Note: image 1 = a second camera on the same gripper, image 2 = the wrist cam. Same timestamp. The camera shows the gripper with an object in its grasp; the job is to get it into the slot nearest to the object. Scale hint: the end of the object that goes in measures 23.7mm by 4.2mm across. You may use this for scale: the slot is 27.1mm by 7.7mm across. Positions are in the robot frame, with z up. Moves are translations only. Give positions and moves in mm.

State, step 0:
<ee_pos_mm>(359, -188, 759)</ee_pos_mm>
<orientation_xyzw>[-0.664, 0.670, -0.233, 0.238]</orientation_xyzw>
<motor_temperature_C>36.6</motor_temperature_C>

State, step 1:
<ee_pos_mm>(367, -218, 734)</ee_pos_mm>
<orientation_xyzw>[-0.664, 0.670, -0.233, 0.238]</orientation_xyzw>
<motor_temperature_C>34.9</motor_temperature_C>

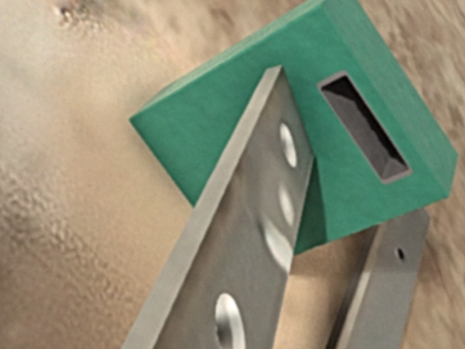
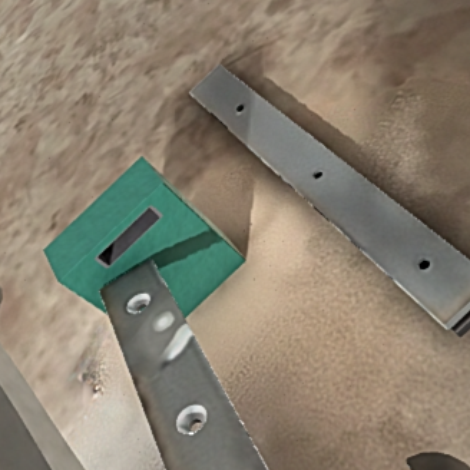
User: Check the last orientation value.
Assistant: [-0.664, 0.670, -0.233, 0.238]
